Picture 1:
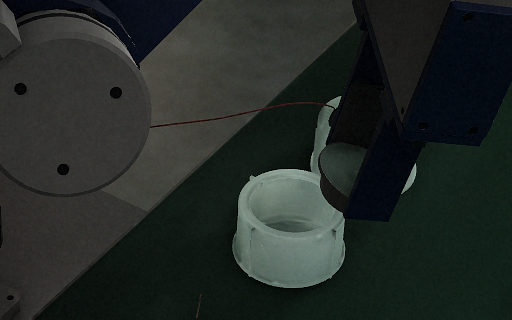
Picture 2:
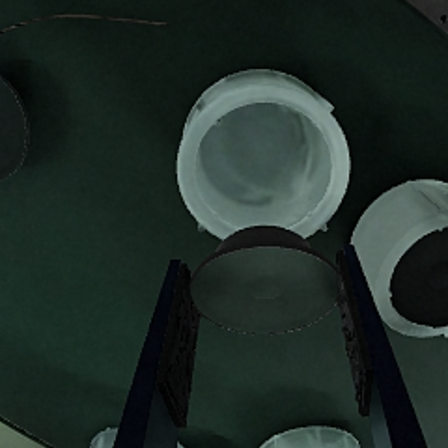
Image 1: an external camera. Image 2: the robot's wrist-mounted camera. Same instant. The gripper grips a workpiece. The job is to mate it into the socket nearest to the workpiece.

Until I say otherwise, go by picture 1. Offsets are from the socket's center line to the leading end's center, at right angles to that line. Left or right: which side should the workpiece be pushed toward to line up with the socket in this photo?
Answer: left
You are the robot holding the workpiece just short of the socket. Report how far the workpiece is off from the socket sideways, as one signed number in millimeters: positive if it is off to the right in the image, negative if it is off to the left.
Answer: +30.1 mm
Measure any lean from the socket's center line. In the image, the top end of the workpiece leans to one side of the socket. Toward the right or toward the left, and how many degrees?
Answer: Toward the right, 21°
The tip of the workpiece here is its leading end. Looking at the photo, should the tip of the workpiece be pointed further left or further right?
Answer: It should be pointed further right.
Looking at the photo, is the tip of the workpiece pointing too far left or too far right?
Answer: It's pointing too far left.
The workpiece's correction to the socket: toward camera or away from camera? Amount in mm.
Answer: Toward camera, 3.3 mm.
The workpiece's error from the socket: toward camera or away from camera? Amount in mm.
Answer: Away from camera, 3.3 mm.
